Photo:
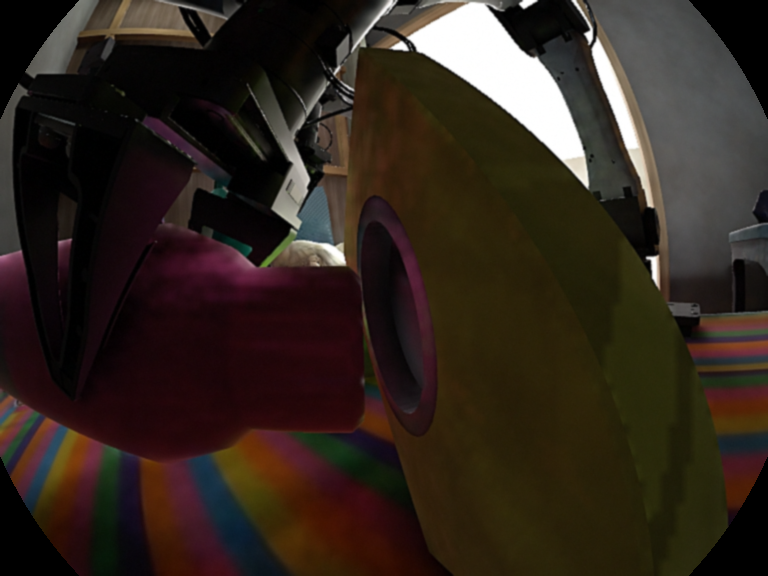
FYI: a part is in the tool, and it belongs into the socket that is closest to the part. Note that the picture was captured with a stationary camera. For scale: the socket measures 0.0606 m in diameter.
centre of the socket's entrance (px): (383, 318)
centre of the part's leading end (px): (360, 348)
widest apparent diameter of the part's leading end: 152 px
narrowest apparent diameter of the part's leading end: 5 px
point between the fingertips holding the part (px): (144, 345)
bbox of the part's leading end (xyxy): [358, 272, 364, 424]
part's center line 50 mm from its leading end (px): (230, 347)
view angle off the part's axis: 88°
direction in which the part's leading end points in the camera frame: [0.99, -0.01, 0.11]
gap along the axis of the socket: 7 mm
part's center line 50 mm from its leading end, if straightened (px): (227, 371)
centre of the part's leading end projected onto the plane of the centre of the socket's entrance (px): (378, 345)
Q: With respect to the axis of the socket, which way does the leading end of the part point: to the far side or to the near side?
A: near side
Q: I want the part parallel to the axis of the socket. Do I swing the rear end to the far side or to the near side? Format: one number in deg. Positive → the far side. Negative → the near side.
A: -7
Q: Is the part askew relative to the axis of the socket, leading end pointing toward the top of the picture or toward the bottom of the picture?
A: down
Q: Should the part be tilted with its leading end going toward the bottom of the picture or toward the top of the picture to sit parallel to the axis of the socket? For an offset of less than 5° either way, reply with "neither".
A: up
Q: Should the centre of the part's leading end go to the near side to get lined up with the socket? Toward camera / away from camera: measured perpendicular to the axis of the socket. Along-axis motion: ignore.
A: yes
